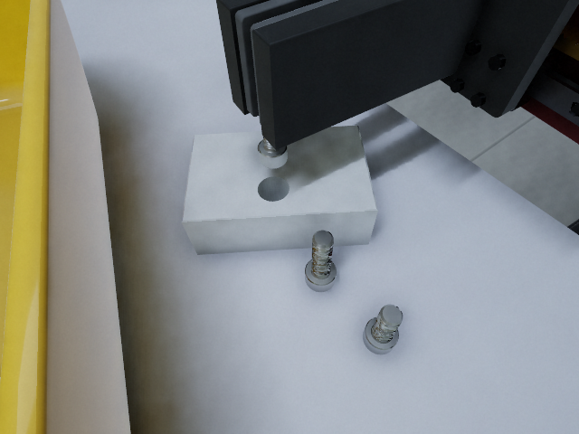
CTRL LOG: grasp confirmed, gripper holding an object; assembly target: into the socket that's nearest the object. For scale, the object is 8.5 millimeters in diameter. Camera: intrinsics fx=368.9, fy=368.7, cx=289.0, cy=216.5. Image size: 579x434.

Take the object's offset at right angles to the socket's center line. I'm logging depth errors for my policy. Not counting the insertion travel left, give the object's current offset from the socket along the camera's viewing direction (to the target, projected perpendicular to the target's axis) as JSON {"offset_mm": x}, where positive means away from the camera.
{"offset_mm": 4.6}

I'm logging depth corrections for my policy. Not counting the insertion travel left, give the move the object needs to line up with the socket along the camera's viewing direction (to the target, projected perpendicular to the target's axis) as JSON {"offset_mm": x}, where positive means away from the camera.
{"offset_mm": -4.6}

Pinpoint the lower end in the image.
(273, 159)

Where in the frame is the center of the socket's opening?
(273, 188)

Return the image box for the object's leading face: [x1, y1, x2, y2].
[260, 149, 287, 169]

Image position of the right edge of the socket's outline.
(289, 187)

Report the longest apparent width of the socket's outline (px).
32

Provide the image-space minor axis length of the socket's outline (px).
25

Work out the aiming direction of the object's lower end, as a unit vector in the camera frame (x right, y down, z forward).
[0.03, 0.55, 0.83]

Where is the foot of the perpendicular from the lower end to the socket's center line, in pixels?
(271, 170)

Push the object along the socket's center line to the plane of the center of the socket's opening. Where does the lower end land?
(275, 177)

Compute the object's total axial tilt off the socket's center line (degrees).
1.2
